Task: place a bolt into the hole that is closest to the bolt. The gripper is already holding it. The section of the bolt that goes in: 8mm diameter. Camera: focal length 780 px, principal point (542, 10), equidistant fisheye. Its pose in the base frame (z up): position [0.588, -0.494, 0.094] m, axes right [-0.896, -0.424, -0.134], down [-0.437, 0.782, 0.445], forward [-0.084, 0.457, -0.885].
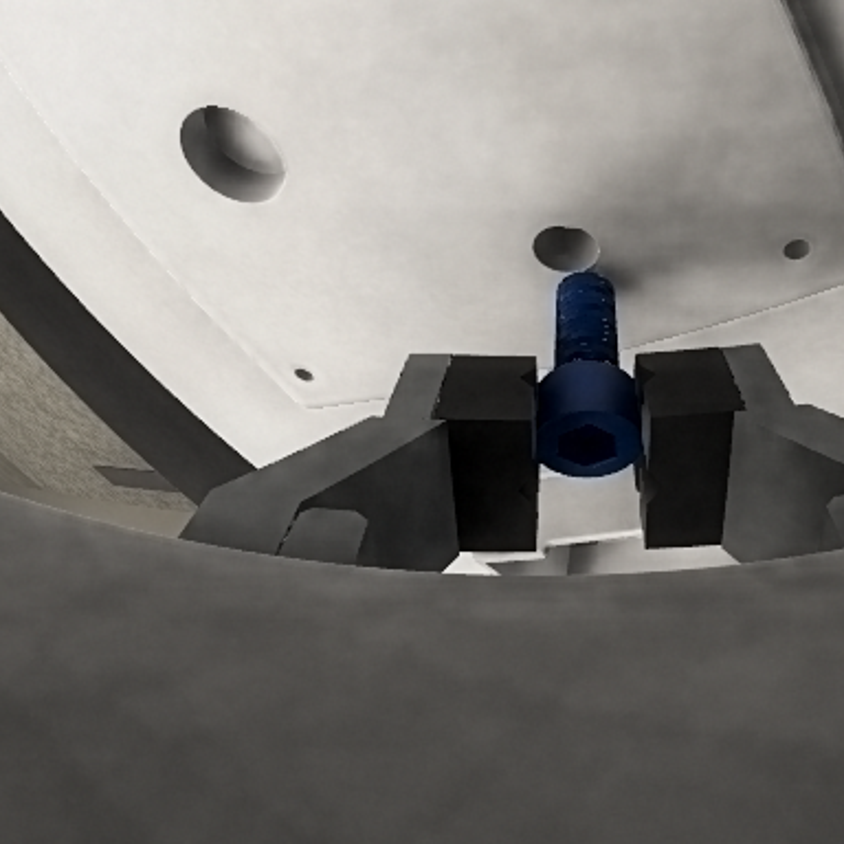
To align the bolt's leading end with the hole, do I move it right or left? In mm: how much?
Left, 3.5 mm
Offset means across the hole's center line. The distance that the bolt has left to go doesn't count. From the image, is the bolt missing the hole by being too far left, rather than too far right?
No
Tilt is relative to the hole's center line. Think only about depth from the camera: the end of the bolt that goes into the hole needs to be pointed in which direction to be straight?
Toward the camera
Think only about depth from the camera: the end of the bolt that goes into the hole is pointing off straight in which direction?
Away from the camera
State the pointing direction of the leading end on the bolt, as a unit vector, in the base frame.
[0.03, 0.17, -0.98]
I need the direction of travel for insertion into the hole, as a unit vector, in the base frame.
[0.00, 0.00, -1.00]
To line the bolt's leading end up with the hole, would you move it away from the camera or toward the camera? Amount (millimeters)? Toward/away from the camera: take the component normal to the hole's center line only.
Toward, 5.1 mm
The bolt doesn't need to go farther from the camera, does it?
No, it doesn't.
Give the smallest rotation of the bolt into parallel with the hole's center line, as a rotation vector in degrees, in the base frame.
[-10, 2, 0]
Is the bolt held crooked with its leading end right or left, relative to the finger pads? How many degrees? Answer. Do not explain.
Right, 1°
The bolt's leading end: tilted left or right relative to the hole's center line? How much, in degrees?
Left, 5°
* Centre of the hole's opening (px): (565, 250)
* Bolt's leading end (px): (585, 291)
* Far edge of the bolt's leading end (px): (582, 313)
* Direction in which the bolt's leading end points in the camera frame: [0.03, -0.32, 0.95]
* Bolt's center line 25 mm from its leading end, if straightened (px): (564, 441)
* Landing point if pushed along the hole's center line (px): (587, 278)
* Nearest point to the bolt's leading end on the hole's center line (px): (563, 263)
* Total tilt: 10°
